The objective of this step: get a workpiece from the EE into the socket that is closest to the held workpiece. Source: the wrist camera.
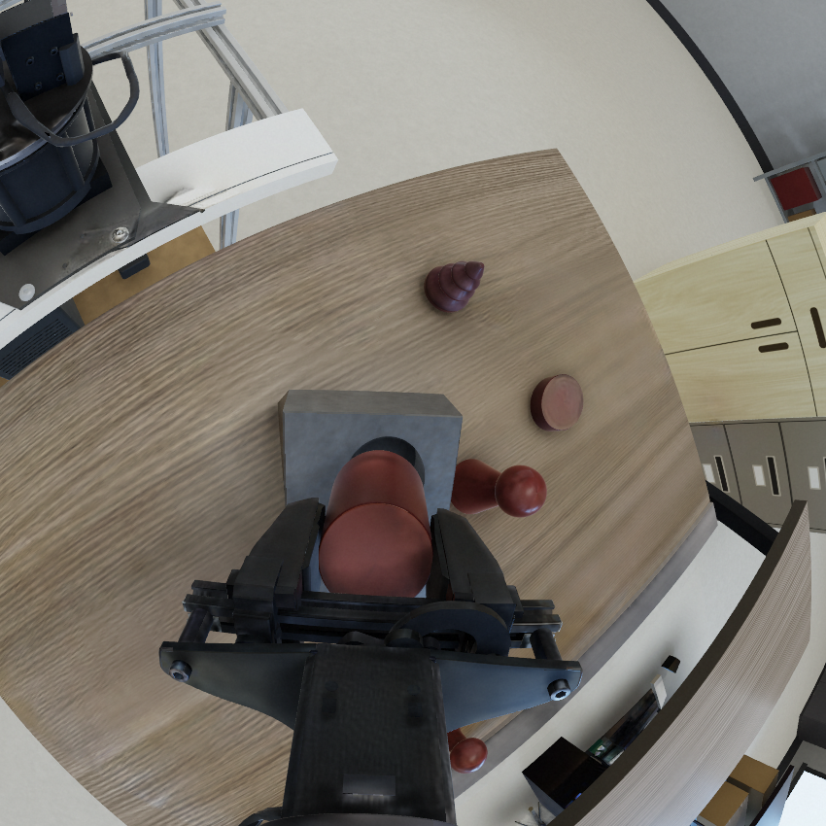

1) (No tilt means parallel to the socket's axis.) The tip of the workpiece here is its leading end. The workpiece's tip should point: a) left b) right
a
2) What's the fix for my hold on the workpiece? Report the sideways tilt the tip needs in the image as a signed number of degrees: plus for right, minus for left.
-6°
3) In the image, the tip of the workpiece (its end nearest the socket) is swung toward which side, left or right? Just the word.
right
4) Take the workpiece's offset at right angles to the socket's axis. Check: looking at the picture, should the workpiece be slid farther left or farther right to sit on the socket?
Farther right
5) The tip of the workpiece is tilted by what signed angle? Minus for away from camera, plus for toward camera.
-2°
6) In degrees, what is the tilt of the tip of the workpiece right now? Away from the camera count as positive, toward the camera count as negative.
+2°
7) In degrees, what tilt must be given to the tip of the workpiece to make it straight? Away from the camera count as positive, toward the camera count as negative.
-2°
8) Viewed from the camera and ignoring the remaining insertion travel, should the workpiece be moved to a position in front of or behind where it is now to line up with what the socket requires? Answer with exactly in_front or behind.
behind
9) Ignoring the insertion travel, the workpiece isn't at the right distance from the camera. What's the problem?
It's too close to the camera.
